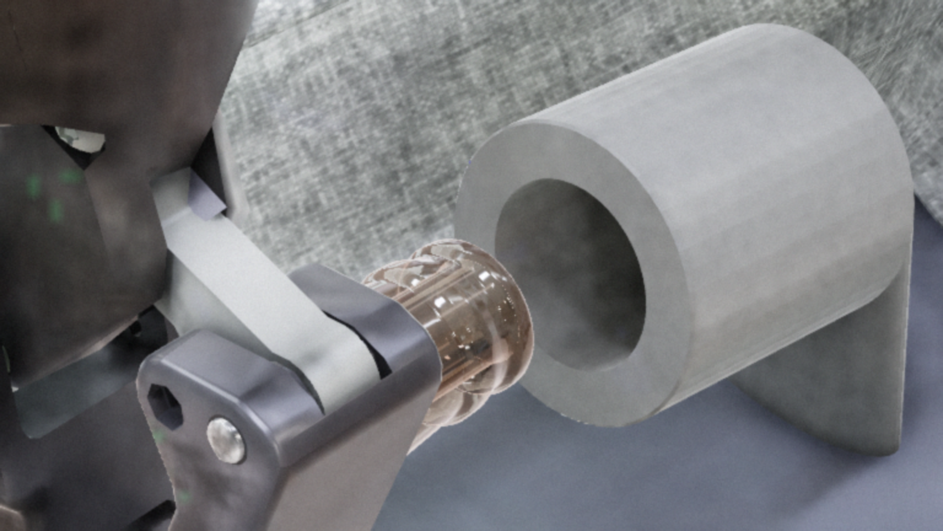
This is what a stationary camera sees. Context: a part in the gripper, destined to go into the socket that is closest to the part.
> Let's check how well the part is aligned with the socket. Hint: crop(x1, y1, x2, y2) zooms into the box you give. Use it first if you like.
crop(340, 50, 700, 410)
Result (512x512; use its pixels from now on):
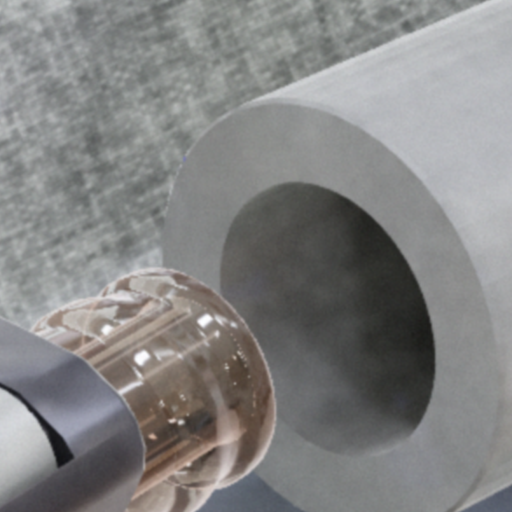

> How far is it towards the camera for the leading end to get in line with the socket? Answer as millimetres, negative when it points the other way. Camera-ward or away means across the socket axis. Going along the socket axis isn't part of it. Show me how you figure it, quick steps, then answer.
Leading end at [195, 368], socket at [325, 320]
Gap along the axis ≈ 17.8 mm
Pushed straight in, it lands at [304, 317]
Its miss has a component of 18.0 px further from the camera
Scale that way ≈ 5.95 px/mm
Offset = 18.0 / 5.95 = 3.0 mm
Answer: +3.0

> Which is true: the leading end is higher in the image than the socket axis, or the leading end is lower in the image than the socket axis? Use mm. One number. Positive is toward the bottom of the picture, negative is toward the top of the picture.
-1.3

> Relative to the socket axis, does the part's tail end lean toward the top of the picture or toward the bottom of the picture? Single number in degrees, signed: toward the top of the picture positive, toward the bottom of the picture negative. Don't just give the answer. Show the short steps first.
Leading end at [195, 368]
10 mm back along its center line: [135, 405]
If it were straight, that would be at [132, 398]
The difference has a component of 7.7 px toward the bottom of the picture
At about 9.15 px/mm, that's 7.7 / 9.15 = 0.8 mm
Its tail end leans asin(0.8 / 10) = 5° that way, so its leading end points toward the top of the picture
Answer: -5
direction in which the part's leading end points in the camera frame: [0.66, -0.40, 0.64]
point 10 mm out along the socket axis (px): [265, 348]
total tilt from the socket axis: 5°
